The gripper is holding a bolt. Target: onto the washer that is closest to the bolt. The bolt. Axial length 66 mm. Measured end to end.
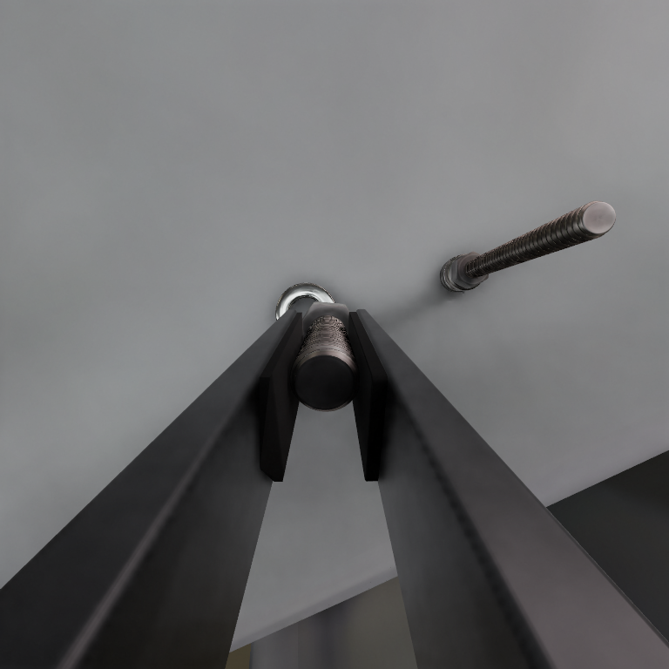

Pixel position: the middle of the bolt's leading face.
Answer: [327, 328]
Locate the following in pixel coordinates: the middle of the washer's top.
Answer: [305, 314]
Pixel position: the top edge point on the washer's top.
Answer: [305, 282]
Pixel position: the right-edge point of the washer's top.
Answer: [337, 314]
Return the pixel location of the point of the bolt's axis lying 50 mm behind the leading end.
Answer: [326, 361]
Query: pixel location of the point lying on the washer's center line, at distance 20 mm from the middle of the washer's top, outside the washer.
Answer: [298, 312]
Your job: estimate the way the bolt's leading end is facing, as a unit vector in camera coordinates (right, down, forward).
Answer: [-0.02, -0.24, 0.97]
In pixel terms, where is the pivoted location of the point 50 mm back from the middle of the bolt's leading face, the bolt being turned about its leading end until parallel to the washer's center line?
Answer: [314, 334]
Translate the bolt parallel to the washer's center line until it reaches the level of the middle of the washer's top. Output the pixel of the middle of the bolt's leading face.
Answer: [328, 328]
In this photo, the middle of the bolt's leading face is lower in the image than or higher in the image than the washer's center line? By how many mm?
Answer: Lower, 8.5 mm
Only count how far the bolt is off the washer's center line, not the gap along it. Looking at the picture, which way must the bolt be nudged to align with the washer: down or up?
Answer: Up
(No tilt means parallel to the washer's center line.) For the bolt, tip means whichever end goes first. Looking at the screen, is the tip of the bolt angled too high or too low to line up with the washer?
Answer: Too high
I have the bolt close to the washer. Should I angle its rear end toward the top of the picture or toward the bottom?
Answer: Top
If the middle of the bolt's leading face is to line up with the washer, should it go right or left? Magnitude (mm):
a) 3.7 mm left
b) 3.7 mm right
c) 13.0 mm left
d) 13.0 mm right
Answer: c
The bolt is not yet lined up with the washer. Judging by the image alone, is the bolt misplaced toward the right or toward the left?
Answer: Toward the right
